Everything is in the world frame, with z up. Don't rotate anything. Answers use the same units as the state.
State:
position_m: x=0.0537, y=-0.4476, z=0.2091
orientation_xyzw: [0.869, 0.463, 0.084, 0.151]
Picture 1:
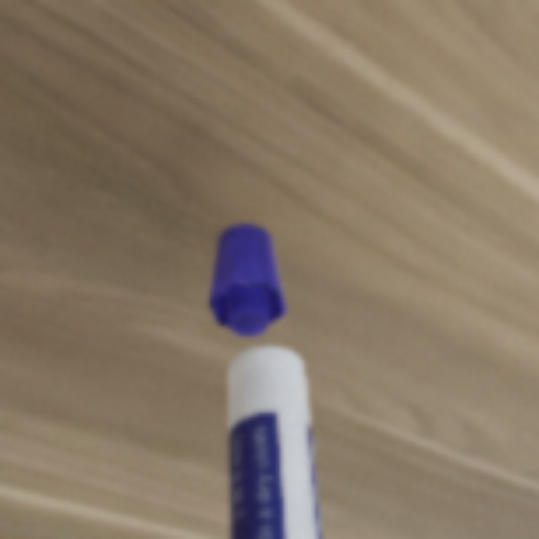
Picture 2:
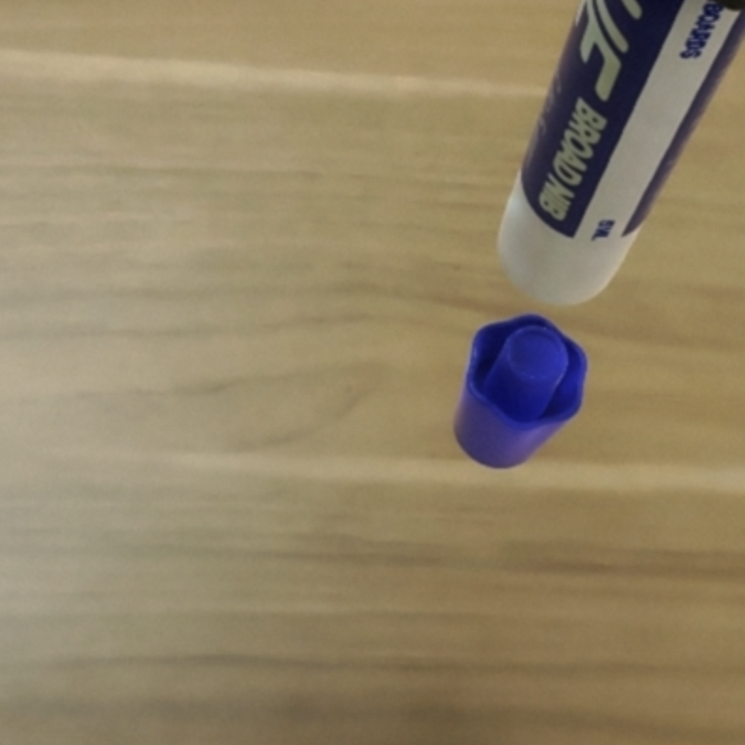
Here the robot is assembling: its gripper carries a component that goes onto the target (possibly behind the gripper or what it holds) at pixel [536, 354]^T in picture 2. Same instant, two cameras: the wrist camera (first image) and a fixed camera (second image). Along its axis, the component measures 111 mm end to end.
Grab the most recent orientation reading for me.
[0.869, 0.463, 0.084, 0.151]

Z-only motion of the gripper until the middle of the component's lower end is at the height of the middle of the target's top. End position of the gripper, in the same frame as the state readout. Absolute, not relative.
x=0.0537, y=-0.4476, z=0.1905

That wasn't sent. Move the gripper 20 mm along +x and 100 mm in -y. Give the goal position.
x=0.0737, y=-0.5476, z=0.2091
